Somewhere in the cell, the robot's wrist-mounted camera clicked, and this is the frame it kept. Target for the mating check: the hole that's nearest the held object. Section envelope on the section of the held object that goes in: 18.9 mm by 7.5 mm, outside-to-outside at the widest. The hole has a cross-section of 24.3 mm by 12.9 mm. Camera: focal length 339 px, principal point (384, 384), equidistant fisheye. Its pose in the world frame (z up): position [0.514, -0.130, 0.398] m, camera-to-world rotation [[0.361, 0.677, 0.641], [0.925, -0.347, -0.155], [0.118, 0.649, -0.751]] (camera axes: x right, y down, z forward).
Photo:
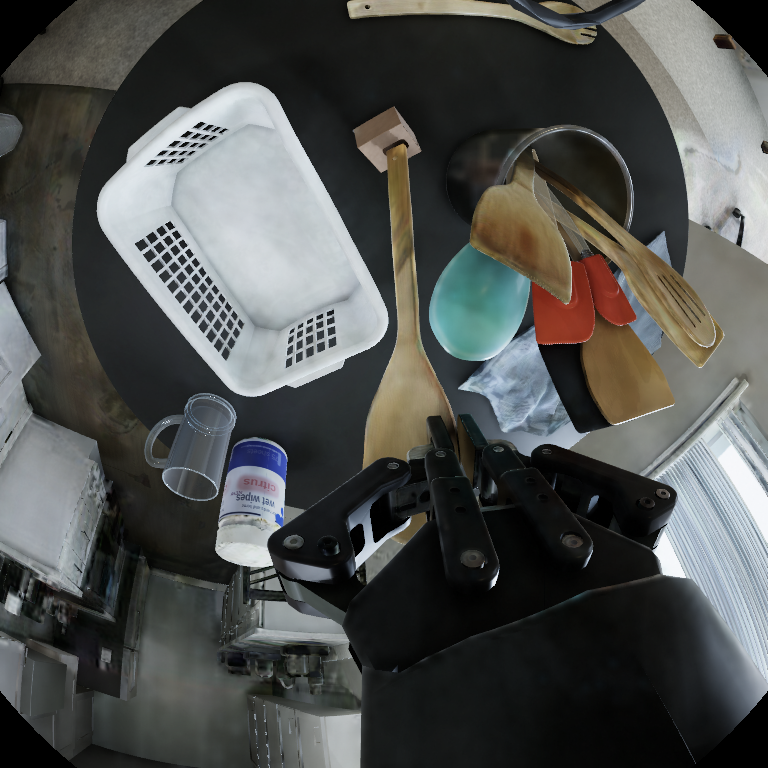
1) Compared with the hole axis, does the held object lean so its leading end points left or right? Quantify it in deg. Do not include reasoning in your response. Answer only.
right, 8 degrees

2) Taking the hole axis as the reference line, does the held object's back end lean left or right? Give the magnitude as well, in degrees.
left, 8 degrees
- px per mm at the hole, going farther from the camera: 0.8
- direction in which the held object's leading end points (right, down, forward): [-0.01, -0.96, 0.29]
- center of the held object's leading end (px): (396, 148)
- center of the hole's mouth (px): (395, 148)
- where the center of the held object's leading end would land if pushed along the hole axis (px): (396, 147)

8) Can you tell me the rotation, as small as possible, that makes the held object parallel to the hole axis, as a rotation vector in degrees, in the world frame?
[-6, 2, 4]

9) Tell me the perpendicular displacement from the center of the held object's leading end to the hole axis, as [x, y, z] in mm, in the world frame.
[0.4, -0.4, -0.3]

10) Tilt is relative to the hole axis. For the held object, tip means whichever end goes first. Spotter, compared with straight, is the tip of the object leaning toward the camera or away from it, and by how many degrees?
Away from the camera, 3°

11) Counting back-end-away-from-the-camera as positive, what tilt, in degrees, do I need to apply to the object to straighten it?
3 degrees
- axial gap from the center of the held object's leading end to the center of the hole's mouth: 1.8 mm
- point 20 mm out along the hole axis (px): (399, 160)

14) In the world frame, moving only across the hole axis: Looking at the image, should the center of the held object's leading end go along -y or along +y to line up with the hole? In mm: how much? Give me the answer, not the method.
-y, 0.4 mm
